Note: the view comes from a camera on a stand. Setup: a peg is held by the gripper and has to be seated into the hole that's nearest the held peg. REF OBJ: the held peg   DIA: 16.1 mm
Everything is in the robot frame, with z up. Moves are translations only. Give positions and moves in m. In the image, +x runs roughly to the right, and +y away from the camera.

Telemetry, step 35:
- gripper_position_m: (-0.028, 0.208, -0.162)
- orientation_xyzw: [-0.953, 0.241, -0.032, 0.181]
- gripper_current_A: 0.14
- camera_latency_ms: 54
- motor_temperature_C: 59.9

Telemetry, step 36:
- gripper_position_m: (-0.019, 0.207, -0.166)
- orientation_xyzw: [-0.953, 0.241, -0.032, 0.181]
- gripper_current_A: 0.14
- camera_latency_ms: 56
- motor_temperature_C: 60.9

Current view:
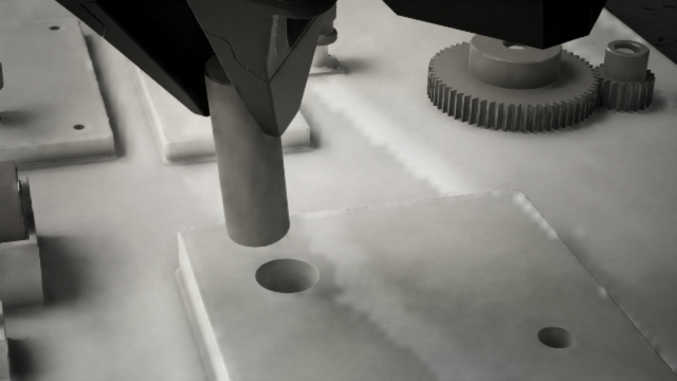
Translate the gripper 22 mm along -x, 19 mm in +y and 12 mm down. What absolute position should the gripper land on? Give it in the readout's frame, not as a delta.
(-0.041, 0.226, -0.178)
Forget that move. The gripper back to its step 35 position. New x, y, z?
(-0.028, 0.208, -0.162)
